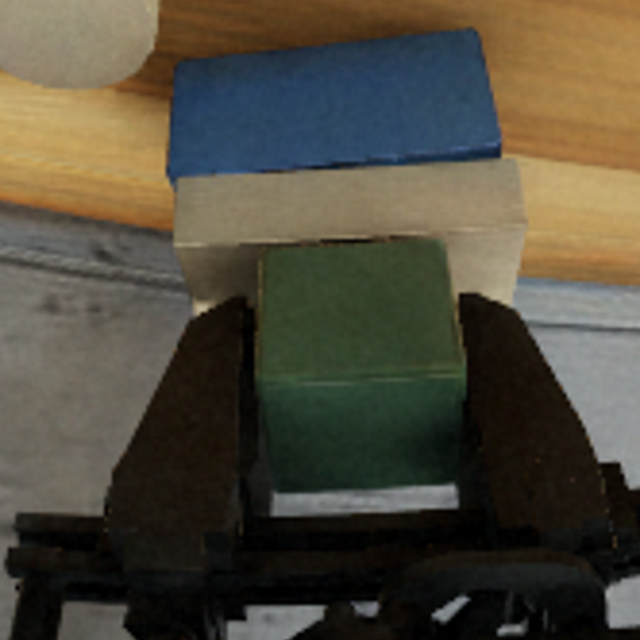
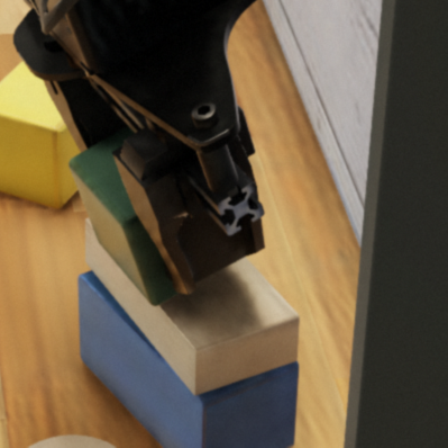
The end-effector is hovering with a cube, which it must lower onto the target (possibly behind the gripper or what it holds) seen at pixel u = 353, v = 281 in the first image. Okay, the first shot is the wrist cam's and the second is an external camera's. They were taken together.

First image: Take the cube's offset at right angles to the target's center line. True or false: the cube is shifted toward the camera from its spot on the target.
True
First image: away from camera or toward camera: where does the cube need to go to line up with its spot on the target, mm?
away from camera, 3.8 mm
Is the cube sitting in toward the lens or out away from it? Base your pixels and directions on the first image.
in
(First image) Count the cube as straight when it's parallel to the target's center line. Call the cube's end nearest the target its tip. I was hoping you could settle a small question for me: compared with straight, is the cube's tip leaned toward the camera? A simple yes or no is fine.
No
